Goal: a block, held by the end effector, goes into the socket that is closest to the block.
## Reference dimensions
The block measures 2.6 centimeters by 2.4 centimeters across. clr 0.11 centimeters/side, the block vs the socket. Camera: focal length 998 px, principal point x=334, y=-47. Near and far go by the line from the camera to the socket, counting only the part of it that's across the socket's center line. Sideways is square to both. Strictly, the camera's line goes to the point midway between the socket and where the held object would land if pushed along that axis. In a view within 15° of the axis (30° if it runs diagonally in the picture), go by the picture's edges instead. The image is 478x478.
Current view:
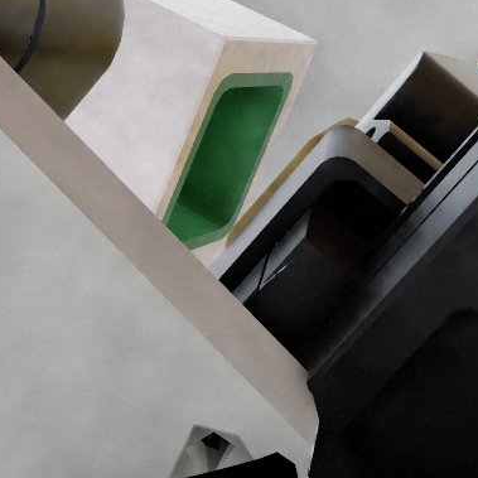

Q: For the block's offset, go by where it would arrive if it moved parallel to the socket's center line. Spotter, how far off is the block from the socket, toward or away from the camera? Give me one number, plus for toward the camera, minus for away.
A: +2.4 mm

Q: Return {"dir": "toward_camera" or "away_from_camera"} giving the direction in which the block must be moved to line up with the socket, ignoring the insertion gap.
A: {"dir": "away_from_camera"}

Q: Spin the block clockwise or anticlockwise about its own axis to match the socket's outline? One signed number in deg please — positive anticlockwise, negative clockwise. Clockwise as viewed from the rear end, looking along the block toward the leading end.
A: 0

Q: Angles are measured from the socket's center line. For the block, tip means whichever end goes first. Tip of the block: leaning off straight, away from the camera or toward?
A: Toward

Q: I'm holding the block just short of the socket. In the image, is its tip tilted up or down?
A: Up

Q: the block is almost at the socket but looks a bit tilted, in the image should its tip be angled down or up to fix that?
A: its tip should be angled down.
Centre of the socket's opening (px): x=226, y=162
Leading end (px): x=285, y=174
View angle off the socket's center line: 69°
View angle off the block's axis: 86°
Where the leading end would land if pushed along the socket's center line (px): x=229, y=144
